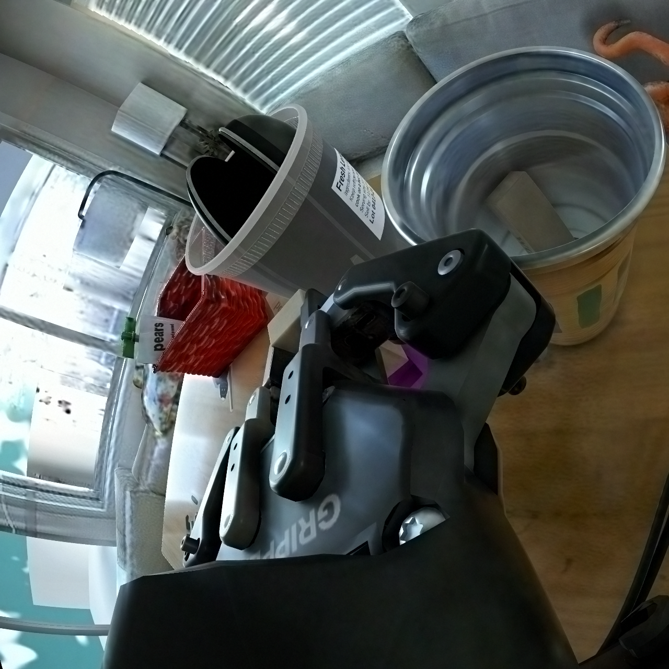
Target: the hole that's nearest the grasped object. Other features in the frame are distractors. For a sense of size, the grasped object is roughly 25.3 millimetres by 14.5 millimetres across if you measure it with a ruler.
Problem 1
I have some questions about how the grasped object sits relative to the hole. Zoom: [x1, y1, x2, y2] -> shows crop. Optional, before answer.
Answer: [220, 250, 470, 500]
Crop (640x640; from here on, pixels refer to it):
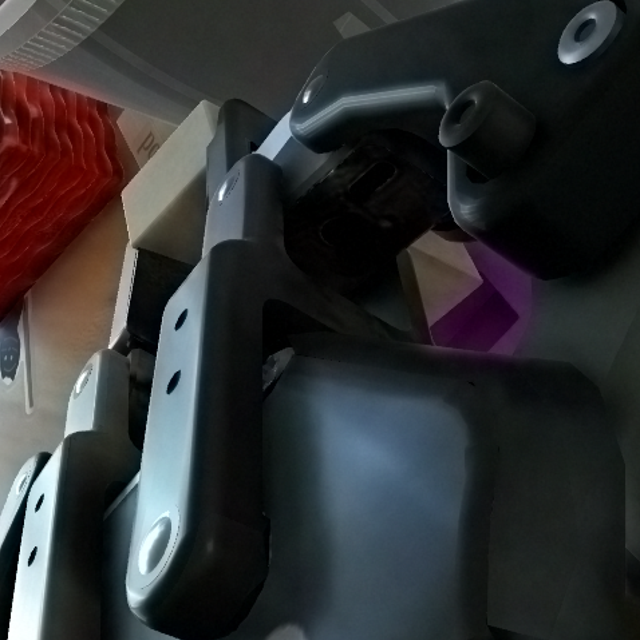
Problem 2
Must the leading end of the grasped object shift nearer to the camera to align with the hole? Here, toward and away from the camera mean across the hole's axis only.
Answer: yes
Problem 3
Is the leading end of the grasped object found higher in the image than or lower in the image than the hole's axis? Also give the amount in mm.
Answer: 7 mm higher
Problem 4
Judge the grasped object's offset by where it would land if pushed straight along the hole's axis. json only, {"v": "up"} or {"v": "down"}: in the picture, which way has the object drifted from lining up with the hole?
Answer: {"v": "up"}
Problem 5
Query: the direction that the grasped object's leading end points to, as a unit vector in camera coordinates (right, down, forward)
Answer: [0.71, 0.33, 0.63]
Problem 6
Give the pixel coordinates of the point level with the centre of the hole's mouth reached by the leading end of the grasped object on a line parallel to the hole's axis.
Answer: (447, 299)
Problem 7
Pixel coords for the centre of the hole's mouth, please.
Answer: (459, 335)
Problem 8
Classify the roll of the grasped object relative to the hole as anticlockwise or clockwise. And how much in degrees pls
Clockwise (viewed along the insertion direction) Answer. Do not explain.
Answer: 10 deg clockwise
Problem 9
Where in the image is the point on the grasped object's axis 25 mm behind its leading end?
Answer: (360, 260)
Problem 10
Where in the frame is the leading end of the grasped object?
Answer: (431, 292)
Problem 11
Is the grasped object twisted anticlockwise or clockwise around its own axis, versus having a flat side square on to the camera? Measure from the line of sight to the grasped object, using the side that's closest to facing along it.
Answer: clockwise
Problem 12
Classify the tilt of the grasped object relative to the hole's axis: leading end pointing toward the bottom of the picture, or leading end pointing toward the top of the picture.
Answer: down
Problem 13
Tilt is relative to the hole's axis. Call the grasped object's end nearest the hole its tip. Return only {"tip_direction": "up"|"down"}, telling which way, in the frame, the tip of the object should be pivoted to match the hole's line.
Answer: {"tip_direction": "up"}
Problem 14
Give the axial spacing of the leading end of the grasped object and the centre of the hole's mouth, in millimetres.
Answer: 7
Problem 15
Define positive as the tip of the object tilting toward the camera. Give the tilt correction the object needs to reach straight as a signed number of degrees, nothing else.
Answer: -4
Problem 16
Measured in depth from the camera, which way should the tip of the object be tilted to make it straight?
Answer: Away from the camera
